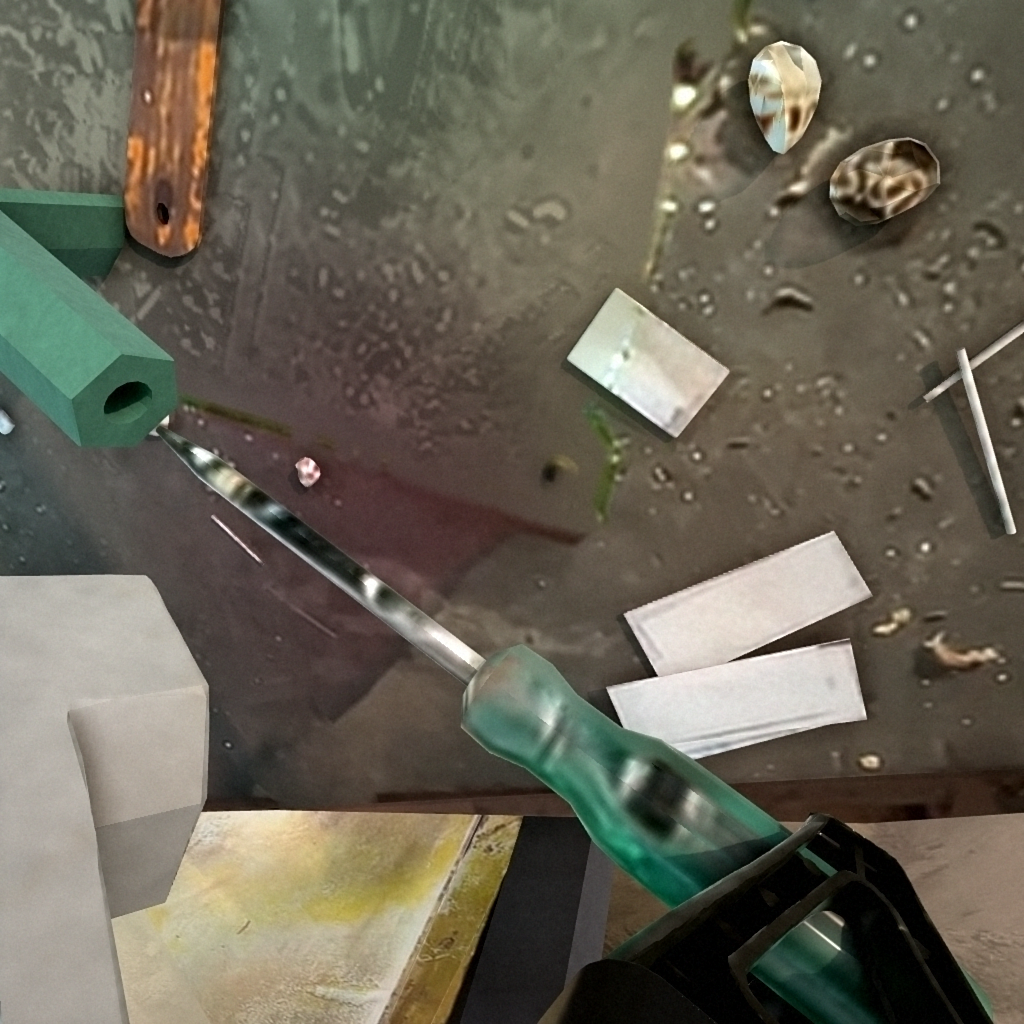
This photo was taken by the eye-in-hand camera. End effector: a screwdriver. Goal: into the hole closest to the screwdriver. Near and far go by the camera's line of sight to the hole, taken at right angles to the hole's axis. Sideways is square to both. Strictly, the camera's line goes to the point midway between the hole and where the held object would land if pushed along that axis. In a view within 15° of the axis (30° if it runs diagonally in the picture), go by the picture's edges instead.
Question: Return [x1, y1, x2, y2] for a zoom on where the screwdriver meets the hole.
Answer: [60, 340, 270, 550]
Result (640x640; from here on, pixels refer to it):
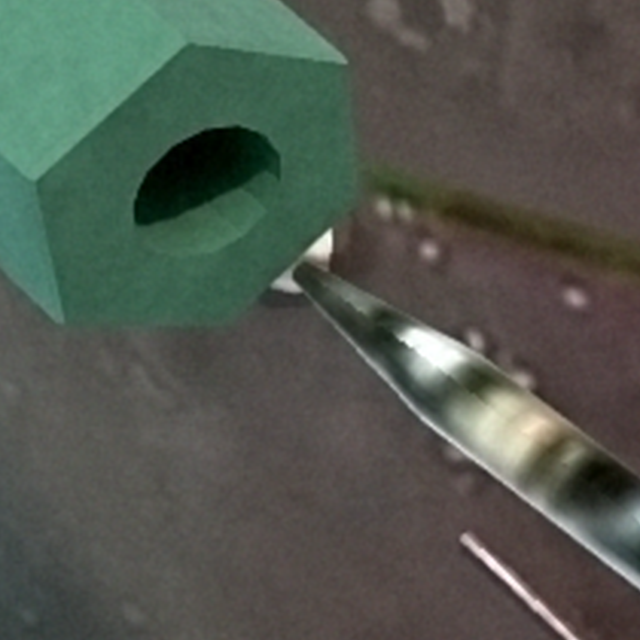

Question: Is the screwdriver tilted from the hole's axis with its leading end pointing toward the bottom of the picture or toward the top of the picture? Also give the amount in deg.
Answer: 4° down

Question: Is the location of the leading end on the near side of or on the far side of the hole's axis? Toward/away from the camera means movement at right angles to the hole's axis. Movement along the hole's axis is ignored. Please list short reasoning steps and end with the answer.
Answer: Leading end at (302, 272), hole at (208, 192)
Gap along the axis ≈ 1.1 mm
Pushed straight in, it lands at (291, 262)
Its miss has a component of 107.9 px to the far side
Scale that way ≈ 11.21 px/mm
Offset = 107.9 / 11.21 = 9.6 mm
Answer: Far side
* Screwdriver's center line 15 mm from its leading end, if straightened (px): (451, 407)
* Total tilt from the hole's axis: 4°
